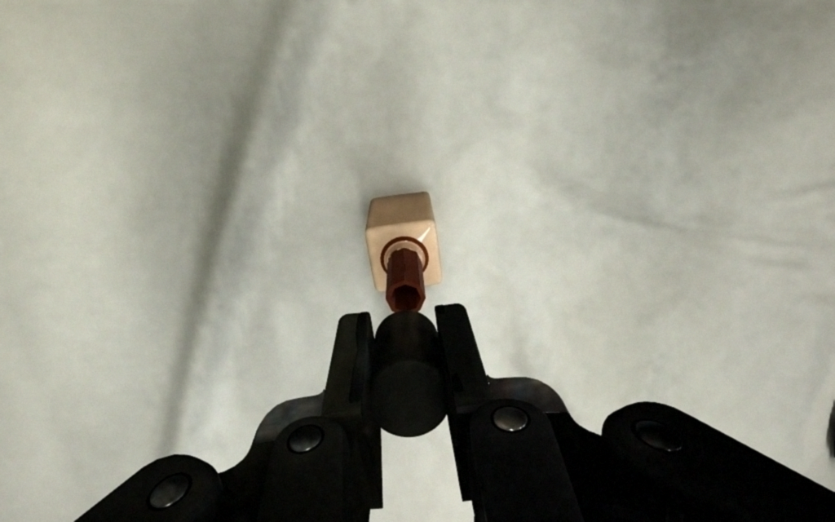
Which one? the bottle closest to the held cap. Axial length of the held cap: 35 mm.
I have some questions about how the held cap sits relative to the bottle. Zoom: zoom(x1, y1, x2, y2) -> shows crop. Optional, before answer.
zoom(180, 170, 520, 510)
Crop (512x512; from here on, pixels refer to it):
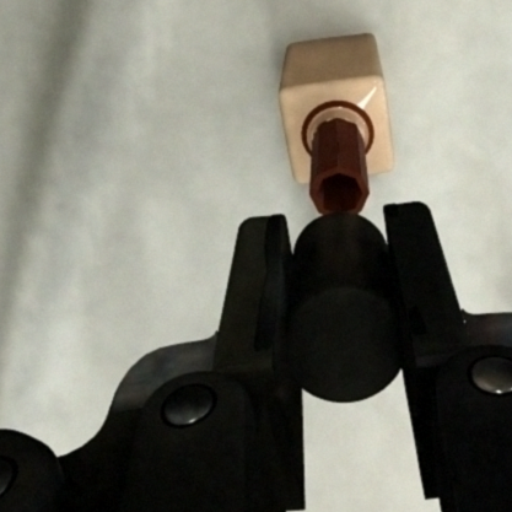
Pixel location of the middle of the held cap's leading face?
x=340, y=257
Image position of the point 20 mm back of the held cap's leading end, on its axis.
x=342, y=302
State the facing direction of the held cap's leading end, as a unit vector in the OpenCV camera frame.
[-0.03, -0.18, 0.98]
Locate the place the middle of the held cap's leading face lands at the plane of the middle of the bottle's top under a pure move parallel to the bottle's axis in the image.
x=338, y=183
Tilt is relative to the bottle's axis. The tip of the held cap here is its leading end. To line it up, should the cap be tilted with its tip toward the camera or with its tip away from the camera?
Tilt it 13° with its tip toward the camera.
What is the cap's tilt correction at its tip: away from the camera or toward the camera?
The tip needs 13° toward the camera.
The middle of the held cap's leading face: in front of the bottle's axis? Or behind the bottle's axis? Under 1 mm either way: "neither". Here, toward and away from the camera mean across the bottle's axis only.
in front
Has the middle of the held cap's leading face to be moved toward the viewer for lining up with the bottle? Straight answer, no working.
no
